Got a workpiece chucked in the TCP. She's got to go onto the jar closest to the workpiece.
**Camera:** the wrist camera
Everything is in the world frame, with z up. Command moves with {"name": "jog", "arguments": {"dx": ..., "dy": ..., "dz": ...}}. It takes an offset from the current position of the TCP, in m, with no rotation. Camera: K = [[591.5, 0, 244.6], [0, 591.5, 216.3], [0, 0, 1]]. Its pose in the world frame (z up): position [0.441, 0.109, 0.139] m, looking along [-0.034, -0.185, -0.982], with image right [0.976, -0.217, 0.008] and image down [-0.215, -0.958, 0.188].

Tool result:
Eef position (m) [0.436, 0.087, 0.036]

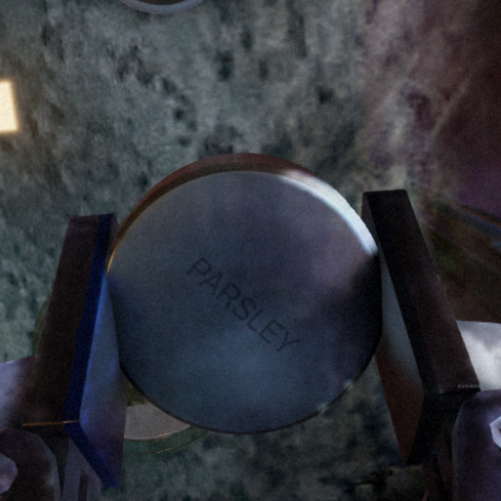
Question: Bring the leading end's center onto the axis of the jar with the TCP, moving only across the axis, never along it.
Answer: {"name": "jog", "arguments": {"dx": -0.024, "dy": -0.015, "dz": 0.000}}

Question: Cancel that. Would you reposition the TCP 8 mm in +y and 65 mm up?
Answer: {"name": "jog", "arguments": {"dx": 0.000, "dy": 0.008, "dz": 0.065}}
